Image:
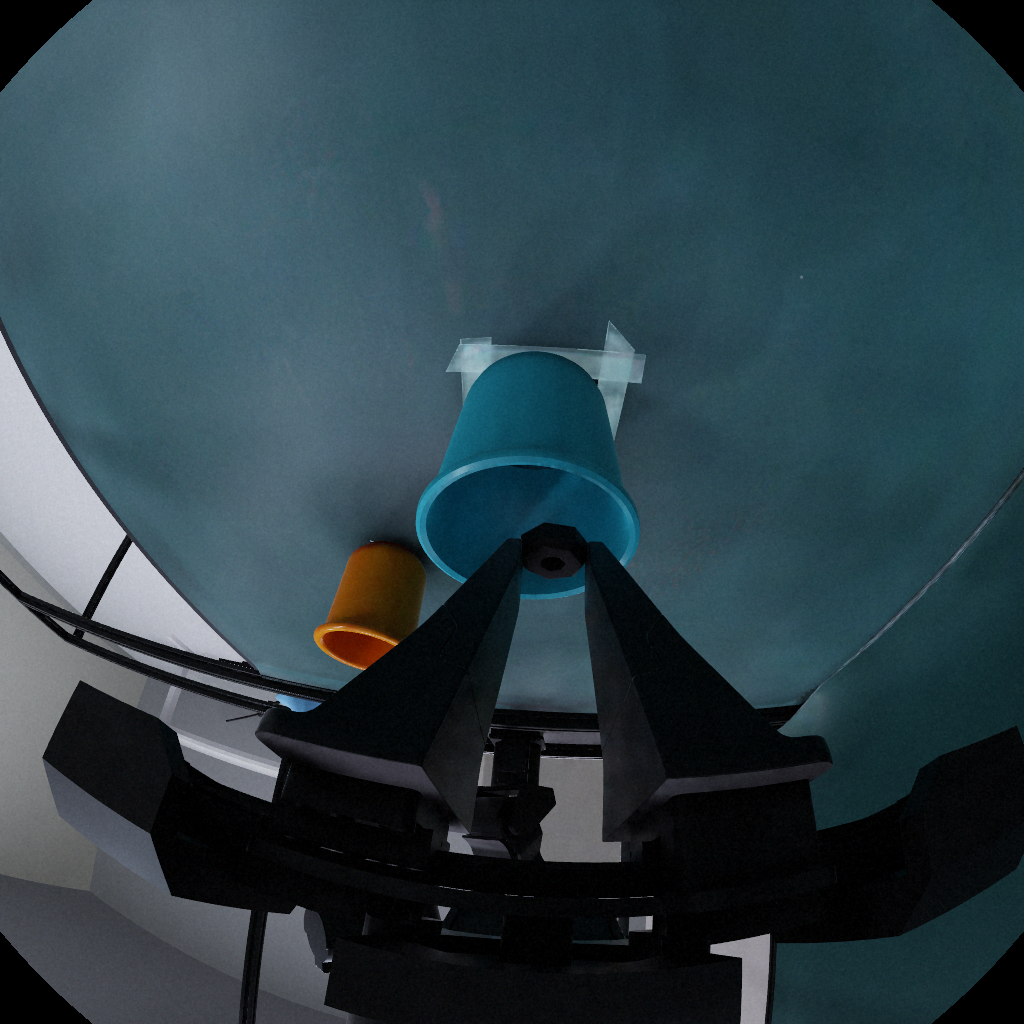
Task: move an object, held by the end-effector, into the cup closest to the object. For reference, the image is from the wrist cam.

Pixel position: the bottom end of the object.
(554, 543)
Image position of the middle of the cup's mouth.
(526, 543)
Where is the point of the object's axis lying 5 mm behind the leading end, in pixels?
(553, 558)
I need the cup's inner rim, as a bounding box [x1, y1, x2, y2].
[423, 465, 631, 597]
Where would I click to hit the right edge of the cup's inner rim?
(630, 547)
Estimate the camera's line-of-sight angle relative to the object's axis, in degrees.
52°
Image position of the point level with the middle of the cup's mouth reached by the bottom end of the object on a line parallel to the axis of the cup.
(554, 519)
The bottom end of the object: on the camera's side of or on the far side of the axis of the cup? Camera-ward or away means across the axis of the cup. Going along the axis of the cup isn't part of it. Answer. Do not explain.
camera's side
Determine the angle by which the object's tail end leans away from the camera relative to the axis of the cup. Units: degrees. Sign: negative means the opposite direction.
0
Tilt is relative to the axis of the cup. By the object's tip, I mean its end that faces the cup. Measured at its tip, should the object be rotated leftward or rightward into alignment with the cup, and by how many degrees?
Leftward, 2°
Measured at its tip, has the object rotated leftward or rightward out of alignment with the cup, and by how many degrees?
Rightward, 2°
